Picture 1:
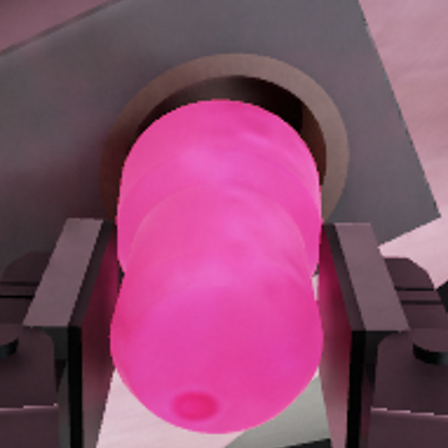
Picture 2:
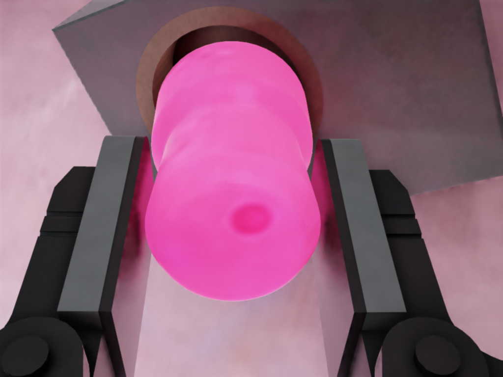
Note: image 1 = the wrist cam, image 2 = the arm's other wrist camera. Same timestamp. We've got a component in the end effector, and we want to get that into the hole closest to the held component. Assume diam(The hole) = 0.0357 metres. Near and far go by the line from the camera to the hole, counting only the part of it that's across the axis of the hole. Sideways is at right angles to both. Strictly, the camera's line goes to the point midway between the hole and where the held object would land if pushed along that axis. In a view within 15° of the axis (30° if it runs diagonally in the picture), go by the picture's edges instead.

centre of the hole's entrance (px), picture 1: (226, 171)
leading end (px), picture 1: (220, 184)
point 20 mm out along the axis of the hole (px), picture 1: (250, 231)
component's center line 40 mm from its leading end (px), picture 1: (216, 326)
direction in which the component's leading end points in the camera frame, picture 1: [-0.01, -0.42, 0.91]
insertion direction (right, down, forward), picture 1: [-0.20, -0.41, 0.89]
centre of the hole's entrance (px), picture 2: (227, 102)
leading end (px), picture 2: (232, 109)
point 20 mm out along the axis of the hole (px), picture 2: (208, 143)
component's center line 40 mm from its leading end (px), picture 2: (233, 216)
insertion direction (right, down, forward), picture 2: [0.16, -0.54, 0.82]
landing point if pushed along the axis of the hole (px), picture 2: (235, 101)
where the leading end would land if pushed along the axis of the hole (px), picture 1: (216, 172)
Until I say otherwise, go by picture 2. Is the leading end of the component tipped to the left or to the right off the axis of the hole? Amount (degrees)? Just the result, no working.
left, 10 degrees
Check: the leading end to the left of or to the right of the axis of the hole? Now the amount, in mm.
right, 1.6 mm
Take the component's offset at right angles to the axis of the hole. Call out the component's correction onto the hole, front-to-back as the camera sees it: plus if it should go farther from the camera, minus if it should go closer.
+0.8 mm
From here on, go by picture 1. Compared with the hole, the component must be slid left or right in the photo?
Right
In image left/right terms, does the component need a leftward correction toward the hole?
No
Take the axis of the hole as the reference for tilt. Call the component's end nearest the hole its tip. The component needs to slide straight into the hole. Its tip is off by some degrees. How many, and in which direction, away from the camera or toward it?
4 degrees, away from the camera.
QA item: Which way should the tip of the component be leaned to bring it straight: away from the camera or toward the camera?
The tip should be leaned 4° toward the camera.
